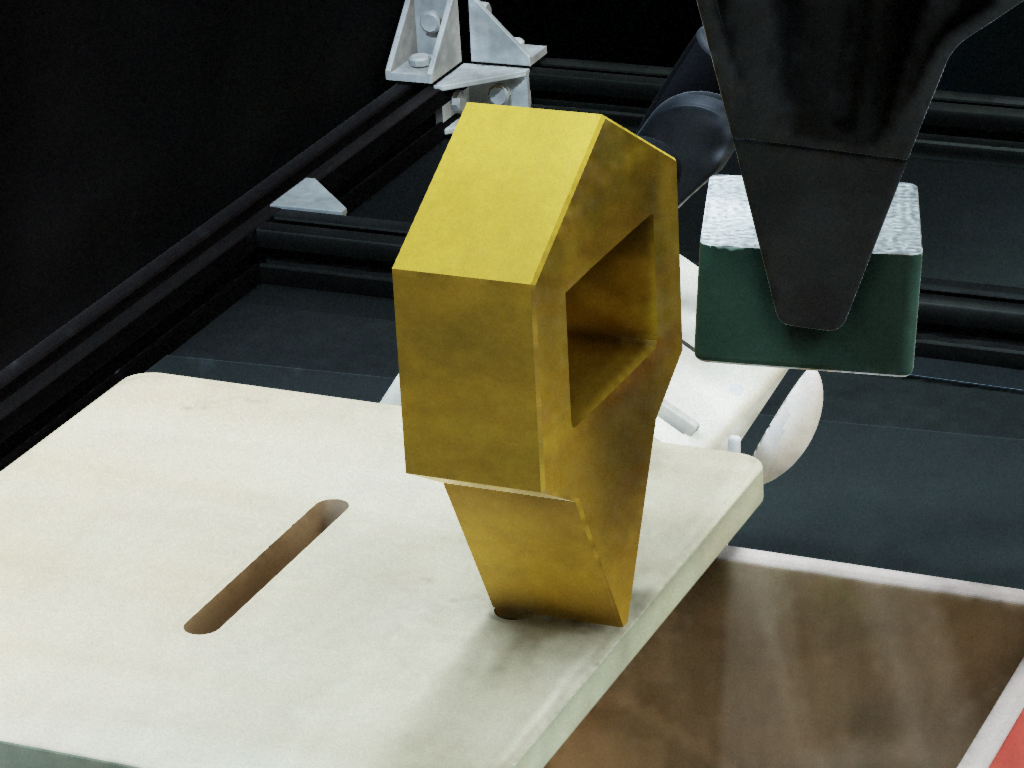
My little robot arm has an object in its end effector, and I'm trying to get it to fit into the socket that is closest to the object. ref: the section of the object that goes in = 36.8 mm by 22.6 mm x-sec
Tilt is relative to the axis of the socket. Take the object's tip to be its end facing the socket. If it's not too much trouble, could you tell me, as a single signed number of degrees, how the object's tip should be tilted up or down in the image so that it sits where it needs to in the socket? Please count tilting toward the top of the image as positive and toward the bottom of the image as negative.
+3°
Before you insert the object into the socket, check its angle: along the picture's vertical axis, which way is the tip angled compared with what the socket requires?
Down
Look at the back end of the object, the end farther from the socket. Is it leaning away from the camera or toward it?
Away
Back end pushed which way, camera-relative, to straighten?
Toward the camera.
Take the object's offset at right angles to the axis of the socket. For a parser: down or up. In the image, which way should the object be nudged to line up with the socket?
down
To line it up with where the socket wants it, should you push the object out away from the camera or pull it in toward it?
Push out
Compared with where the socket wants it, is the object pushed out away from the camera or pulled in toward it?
Pulled in
